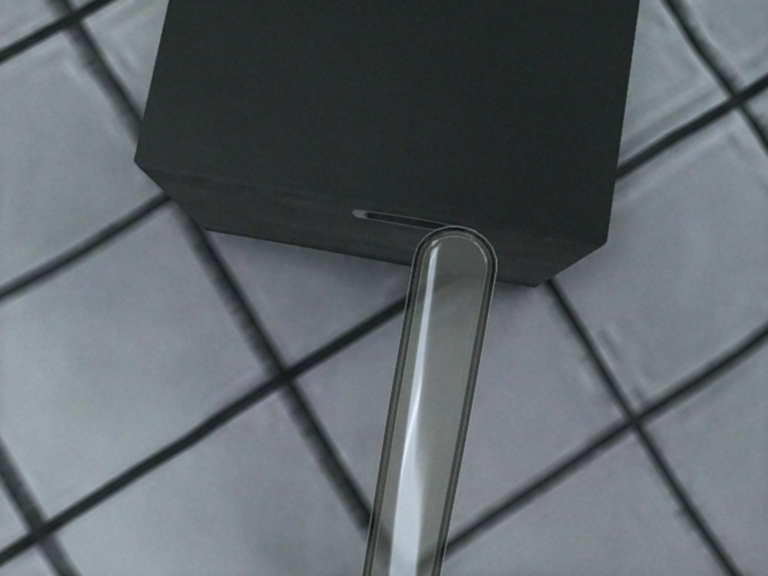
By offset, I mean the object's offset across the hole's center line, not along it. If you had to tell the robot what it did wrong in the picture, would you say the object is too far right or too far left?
I'd say it's too far right.
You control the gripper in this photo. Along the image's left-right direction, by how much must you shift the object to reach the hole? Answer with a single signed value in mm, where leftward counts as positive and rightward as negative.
+5.9 mm
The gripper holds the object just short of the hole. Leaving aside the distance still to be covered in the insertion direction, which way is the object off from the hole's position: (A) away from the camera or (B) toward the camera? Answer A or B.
B
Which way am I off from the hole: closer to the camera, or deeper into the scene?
Closer to the camera.
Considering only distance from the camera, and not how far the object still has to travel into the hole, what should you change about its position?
Move it farther from the camera
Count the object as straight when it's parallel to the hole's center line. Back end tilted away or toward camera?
away
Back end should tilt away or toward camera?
toward
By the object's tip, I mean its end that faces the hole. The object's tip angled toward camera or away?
toward
